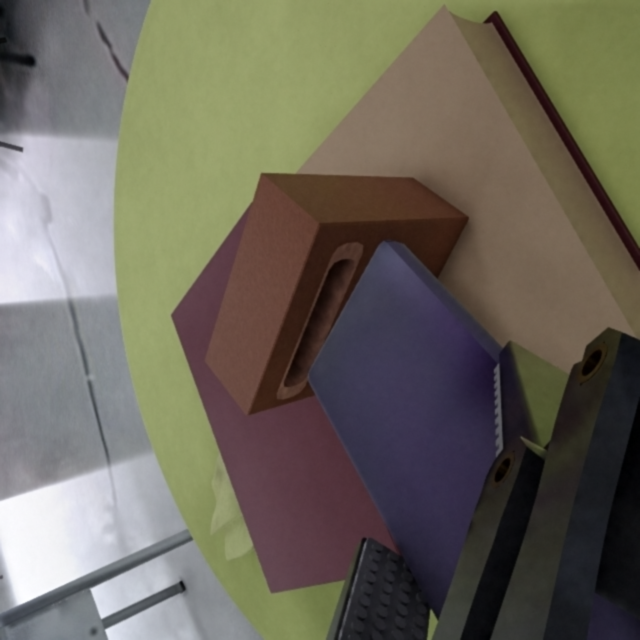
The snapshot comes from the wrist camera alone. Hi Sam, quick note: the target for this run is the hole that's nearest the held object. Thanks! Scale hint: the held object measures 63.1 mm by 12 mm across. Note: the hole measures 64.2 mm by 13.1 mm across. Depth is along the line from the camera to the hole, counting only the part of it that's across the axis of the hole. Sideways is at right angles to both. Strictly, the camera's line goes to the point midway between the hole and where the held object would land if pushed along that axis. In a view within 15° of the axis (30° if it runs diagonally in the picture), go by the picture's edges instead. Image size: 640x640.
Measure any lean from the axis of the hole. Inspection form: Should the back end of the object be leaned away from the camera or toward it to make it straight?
The back end should be leaned 15° away from the camera.

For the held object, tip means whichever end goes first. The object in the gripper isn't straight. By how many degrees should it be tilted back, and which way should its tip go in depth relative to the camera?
15°, tip toward the camera

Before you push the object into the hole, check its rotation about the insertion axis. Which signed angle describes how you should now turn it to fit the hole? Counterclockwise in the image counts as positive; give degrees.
+9°

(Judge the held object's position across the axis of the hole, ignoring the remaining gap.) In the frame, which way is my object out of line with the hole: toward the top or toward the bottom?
top

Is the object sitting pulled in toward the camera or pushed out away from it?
Pulled in toward the camera, 15.2 mm.

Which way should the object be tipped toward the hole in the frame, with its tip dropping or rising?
dropping
